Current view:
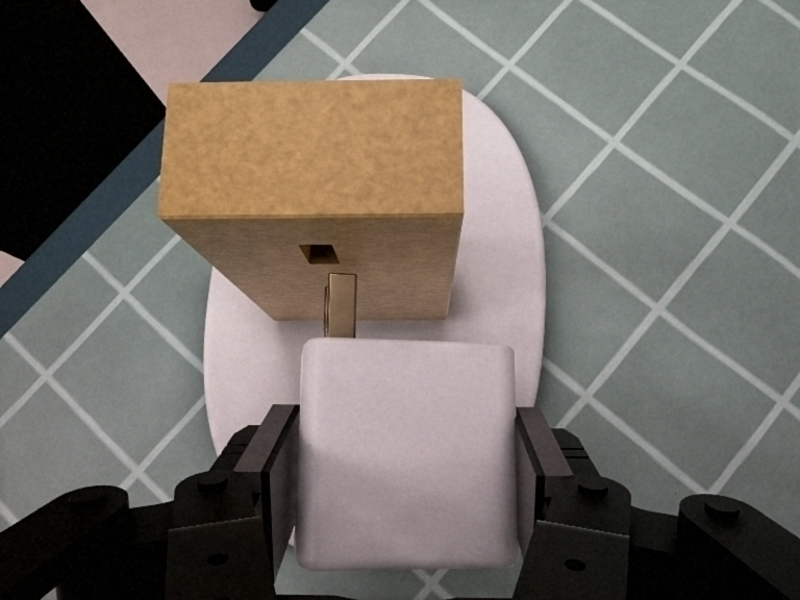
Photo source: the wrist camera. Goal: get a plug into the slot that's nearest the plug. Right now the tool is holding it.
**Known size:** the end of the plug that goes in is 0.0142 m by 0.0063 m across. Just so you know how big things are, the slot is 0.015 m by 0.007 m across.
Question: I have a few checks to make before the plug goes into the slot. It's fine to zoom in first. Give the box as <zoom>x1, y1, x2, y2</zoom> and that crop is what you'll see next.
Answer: <zoom>150, 220, 470, 540</zoom>
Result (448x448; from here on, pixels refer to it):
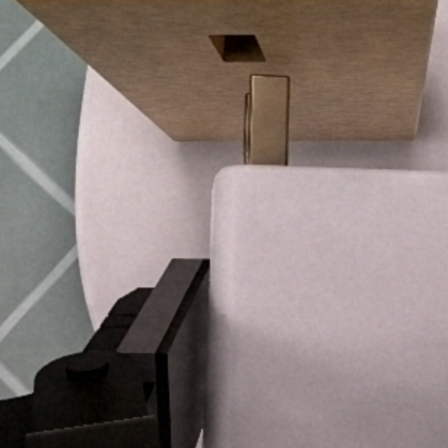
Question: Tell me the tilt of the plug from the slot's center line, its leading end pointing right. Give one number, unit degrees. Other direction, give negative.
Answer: 0
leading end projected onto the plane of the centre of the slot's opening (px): (267, 64)
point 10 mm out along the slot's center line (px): (236, 111)
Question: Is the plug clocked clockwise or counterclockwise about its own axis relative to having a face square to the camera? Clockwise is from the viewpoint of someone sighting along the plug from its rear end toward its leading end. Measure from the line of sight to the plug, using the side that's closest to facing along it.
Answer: clockwise
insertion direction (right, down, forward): [0.00, -0.98, 0.22]
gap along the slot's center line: 3.5 mm
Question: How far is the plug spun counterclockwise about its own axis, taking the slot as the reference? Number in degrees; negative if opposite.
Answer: -12
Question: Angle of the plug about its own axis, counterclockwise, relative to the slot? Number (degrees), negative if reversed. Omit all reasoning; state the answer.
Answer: -12
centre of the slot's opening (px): (238, 49)
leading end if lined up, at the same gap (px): (237, 70)
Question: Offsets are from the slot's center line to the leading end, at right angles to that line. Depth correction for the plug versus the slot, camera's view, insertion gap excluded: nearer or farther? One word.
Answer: nearer
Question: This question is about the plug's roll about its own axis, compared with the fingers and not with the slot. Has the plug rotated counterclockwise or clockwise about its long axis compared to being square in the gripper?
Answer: clockwise
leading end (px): (266, 85)
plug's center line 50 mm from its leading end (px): (257, 403)
